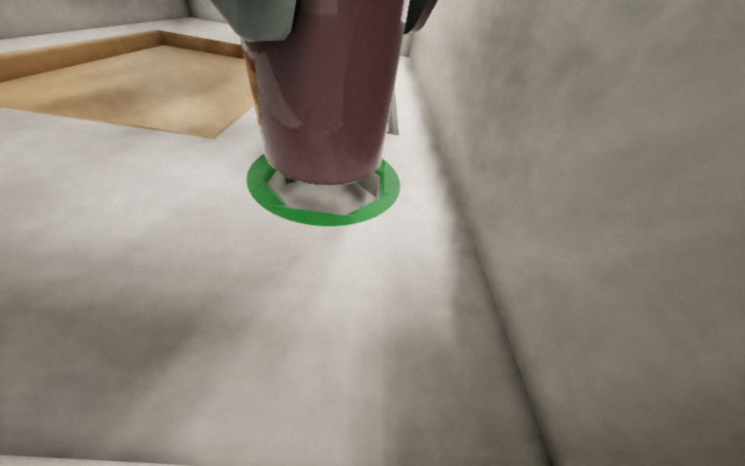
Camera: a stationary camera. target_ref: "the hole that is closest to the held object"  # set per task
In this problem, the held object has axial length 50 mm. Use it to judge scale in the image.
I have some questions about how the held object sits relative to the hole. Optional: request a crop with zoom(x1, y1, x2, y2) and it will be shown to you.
zoom(150, 0, 500, 350)
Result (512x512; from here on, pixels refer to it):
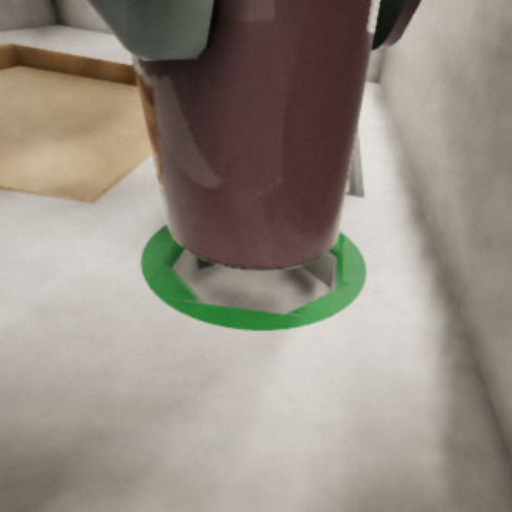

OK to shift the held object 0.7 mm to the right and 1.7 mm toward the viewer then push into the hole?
Not yet. That move goes the wrong way. Move the held object 0.7 mm to the right and 1.7 mm away from the viewer. Then guide it straight in.
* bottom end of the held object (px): [257, 227]
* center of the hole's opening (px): [260, 254]
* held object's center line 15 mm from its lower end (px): [256, 138]
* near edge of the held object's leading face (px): [256, 276]
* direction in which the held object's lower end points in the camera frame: [-0.13, 0.69, 0.71]
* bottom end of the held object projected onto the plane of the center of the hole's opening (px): [257, 259]
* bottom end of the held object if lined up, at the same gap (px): [261, 223]
